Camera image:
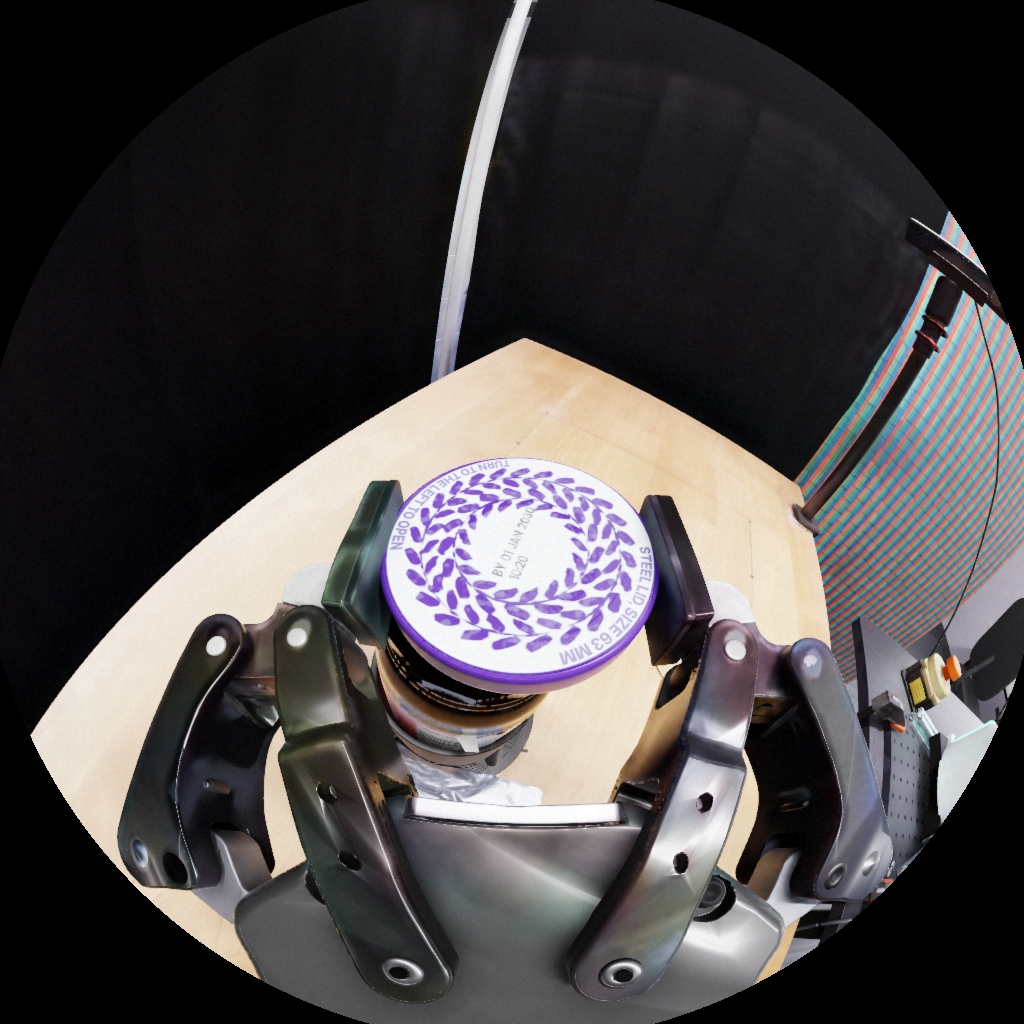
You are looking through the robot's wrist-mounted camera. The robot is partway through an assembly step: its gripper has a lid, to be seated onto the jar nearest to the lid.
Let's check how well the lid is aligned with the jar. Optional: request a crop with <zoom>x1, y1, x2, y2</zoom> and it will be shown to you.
<zoom>310, 400, 760, 850</zoom>
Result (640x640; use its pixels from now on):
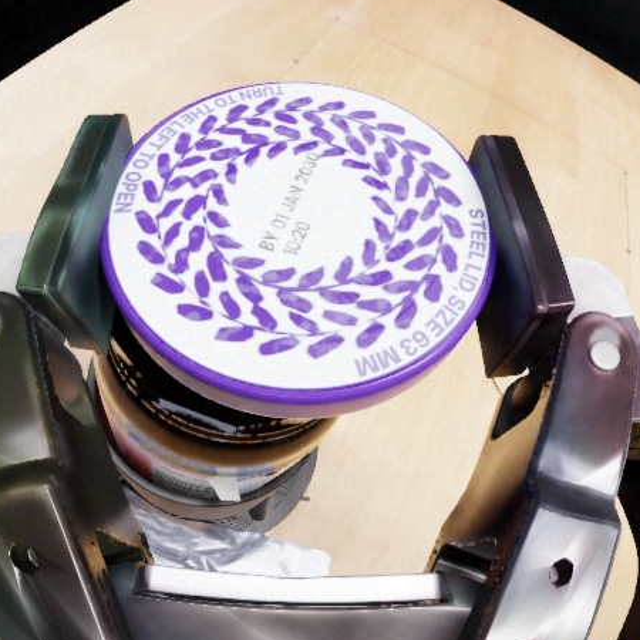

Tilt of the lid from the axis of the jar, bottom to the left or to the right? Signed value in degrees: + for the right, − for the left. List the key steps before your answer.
Bottom at (298, 238)
10 mm back along its center line: (301, 201)
If it were straight, that would be at (312, 203)
The difference has a component of 11.7 px to the left
At about 6.19 px/mm, that's 11.7 / 6.19 = 1.9 mm
Its rear end leans asin(1.9 / 10) = 11° that way, so its bottom points to the right
So: +11
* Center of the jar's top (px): (244, 290)
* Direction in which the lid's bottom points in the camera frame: [-0.03, 0.71, 0.71]
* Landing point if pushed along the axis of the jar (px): (271, 299)
